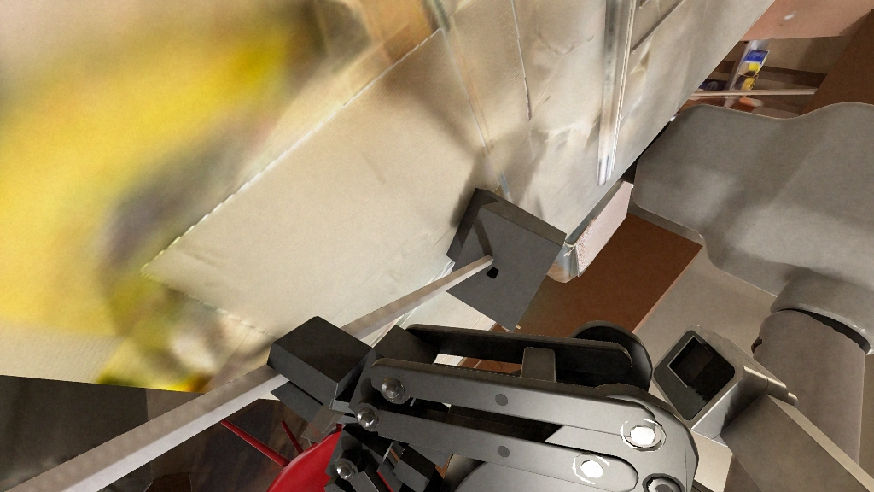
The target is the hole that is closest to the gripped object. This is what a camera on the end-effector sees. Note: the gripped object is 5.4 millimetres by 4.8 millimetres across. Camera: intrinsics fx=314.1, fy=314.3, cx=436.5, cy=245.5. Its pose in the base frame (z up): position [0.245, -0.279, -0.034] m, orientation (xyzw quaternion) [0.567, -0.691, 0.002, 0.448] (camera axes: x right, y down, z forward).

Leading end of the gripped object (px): (489, 259)
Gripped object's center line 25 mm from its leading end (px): (474, 267)
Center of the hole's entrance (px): (492, 272)
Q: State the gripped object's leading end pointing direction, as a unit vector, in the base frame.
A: [-0.39, -0.88, -0.28]
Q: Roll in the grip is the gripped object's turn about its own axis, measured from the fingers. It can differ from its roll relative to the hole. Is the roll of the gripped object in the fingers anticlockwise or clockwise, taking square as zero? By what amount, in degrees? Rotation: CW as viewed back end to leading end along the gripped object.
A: Hard to tell from this view: somewhere between 4.0° clockwise and 27.0° anticlockwise. I'd look again from closer, or from another side.
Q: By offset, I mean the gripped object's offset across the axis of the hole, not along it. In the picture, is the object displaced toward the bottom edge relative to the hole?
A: No
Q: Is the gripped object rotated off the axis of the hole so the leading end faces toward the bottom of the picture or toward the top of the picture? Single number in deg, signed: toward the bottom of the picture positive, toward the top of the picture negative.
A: 1.4
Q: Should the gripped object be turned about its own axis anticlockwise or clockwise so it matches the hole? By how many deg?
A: Can't tell exactly from this view: somewhere between 21.0° clockwise and 9.0° anticlockwise. I'd look again from closer, or from another side.
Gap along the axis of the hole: 0.0031 m
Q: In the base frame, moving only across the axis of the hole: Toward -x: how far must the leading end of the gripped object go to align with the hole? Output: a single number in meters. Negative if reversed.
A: 0.0077
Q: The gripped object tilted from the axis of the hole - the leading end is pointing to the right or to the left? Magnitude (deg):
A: Right, 4.8°
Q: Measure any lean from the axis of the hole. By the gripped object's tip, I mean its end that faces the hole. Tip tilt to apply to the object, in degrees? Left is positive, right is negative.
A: +4.8°
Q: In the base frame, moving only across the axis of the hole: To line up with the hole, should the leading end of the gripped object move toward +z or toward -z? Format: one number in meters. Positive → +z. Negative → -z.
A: 0.0049
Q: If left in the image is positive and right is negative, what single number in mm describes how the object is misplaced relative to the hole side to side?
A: +1.8 mm
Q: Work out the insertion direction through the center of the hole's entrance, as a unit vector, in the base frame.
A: [-0.39, -0.84, -0.37]
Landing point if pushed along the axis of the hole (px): (490, 258)
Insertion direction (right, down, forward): [0.42, -0.18, 0.89]
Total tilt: 5.1°
